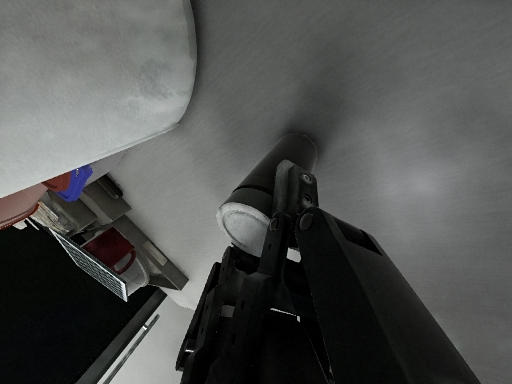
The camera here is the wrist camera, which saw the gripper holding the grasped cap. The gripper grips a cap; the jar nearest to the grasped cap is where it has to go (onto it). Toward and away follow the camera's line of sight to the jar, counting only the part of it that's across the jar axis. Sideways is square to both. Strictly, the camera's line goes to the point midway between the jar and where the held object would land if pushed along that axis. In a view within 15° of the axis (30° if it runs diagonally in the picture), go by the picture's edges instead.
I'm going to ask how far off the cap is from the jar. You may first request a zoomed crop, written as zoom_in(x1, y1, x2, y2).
zoom_in(210, 150, 340, 280)
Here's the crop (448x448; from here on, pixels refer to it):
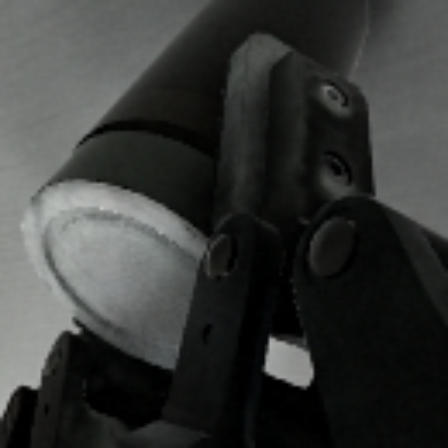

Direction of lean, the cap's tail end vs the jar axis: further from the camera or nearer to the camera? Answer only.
further

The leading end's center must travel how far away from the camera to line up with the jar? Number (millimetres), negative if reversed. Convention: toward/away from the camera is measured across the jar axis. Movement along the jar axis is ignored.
-0.5

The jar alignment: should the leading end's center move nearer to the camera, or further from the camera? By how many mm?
0.5 mm nearer
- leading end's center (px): (167, 229)
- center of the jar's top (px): (170, 220)
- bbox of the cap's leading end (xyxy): [66, 131, 283, 313]
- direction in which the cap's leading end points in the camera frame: [0.45, -0.59, 0.68]
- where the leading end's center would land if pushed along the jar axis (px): (171, 223)
